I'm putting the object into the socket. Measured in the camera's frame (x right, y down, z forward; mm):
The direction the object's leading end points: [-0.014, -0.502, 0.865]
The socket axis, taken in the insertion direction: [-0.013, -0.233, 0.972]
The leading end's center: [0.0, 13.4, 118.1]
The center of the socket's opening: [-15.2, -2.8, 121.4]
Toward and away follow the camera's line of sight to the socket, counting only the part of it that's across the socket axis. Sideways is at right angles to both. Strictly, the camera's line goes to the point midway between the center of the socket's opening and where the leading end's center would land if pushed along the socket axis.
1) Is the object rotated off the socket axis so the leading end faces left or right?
left
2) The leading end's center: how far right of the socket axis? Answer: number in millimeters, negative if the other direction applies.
17
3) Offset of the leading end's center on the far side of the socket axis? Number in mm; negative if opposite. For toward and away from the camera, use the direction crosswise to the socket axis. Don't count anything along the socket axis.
12
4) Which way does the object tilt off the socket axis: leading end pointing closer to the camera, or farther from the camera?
closer
